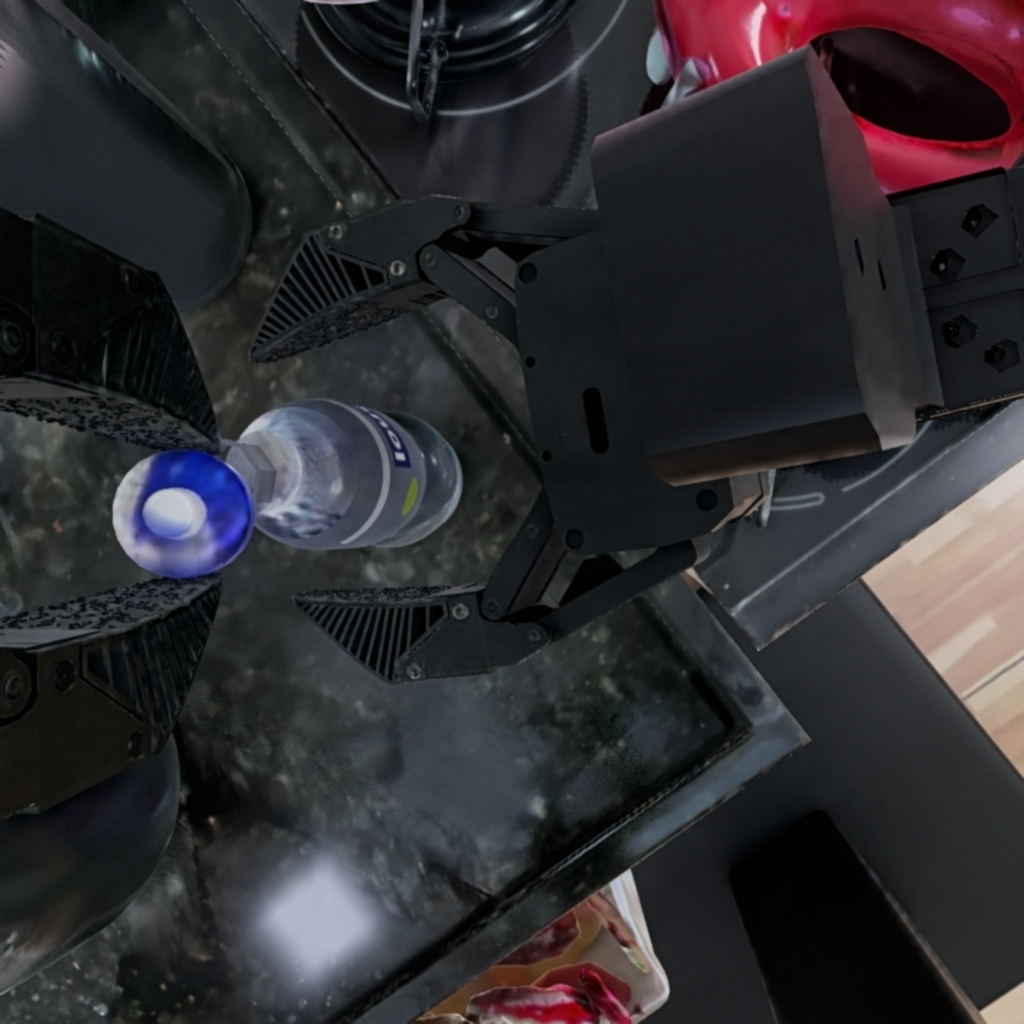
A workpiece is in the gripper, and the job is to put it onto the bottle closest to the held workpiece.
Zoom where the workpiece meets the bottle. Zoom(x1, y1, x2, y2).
zoom(120, 380, 460, 720)
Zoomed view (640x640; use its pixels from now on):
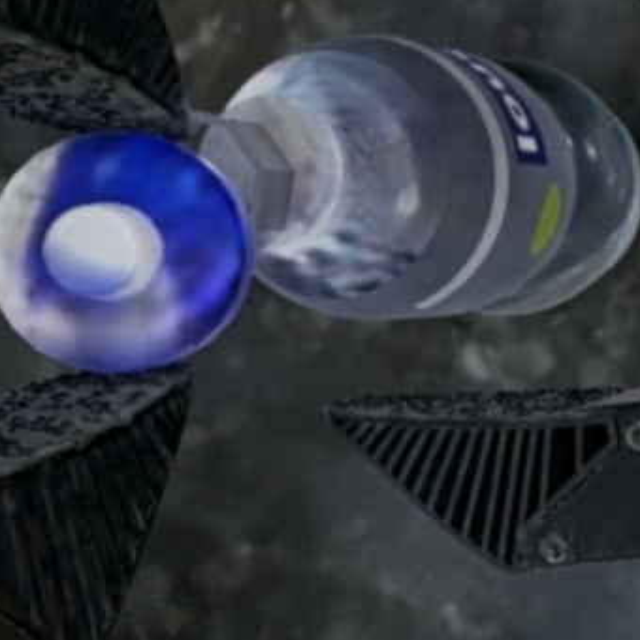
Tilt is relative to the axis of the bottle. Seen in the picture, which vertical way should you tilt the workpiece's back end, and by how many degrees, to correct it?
Down, 1.8°
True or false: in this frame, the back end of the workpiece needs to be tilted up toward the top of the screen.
False
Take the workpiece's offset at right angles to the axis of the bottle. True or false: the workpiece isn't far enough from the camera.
True
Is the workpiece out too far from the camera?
No
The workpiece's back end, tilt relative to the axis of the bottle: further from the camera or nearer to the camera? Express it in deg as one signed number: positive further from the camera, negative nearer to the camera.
-18.3
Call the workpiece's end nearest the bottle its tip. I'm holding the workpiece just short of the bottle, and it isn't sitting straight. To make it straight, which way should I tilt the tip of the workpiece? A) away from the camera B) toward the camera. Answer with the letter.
B
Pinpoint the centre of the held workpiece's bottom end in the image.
(136, 252)
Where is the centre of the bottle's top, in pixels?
(189, 187)
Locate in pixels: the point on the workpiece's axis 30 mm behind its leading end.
(92, 250)
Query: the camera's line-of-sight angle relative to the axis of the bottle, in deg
25.3°
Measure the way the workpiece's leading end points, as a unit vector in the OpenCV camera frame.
[-0.21, 0.01, 0.98]
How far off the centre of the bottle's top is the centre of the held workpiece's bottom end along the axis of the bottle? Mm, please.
33 mm
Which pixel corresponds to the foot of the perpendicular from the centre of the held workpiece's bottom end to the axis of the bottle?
(76, 183)
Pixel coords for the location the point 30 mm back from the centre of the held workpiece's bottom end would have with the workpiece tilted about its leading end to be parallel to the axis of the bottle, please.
(4, 259)
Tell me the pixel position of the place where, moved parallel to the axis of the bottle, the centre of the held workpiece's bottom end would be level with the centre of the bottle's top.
(241, 247)
